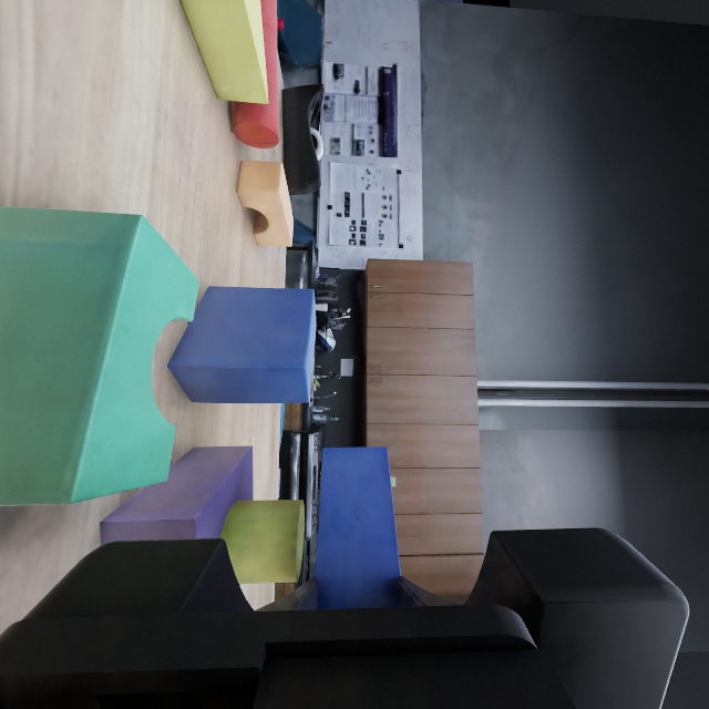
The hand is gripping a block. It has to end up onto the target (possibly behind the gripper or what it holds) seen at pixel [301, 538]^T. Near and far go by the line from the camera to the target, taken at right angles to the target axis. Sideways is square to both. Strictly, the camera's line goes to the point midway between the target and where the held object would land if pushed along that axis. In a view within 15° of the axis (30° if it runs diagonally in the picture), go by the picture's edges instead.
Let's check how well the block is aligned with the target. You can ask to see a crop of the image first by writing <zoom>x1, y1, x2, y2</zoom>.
<zoom>210, 420, 480, 690</zoom>
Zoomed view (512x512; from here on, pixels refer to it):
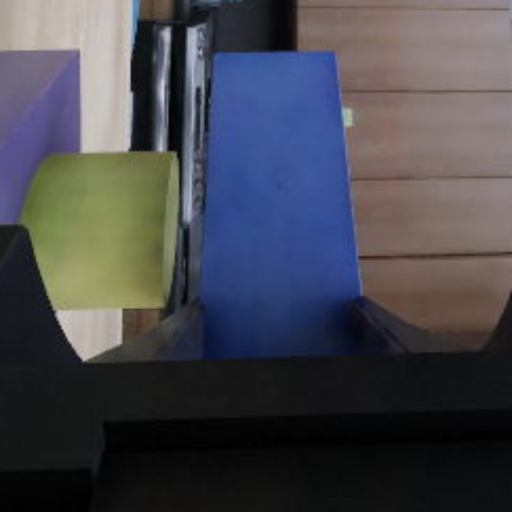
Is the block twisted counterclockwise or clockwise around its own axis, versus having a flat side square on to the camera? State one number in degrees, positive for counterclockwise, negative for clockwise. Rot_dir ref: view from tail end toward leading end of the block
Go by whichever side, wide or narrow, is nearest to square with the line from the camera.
-11
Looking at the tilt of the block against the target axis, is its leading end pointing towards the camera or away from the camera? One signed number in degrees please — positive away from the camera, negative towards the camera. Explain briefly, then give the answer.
If it were straight, the block would be seen about 88° from end-on
It's seen about 85° from end-on
Its tail end leans 88 - 85 = 3° towards the camera, so its leading end points away from the camera
Answer: 3
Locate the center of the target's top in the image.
x=172, y=223
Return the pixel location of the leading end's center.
x=216, y=228
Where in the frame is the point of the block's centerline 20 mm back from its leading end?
x=283, y=226
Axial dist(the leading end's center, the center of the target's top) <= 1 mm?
No
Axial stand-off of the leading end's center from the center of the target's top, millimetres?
12.7 mm
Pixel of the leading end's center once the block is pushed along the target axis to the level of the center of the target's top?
x=173, y=229
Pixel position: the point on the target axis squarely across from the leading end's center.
x=216, y=222
